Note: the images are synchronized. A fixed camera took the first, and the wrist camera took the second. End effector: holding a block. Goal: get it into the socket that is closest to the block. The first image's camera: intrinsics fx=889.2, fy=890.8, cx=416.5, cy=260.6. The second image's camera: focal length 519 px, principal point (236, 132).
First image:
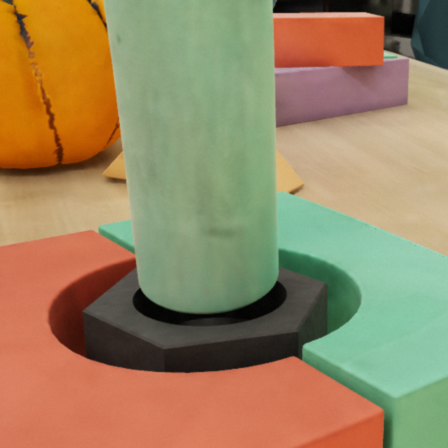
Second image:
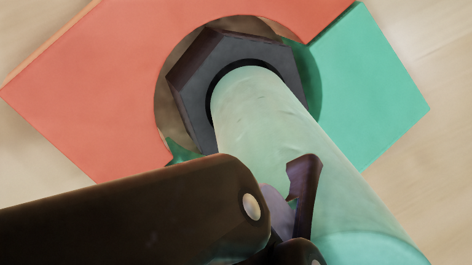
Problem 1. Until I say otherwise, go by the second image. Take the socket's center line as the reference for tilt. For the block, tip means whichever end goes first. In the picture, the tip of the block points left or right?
right
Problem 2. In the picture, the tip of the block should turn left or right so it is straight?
left
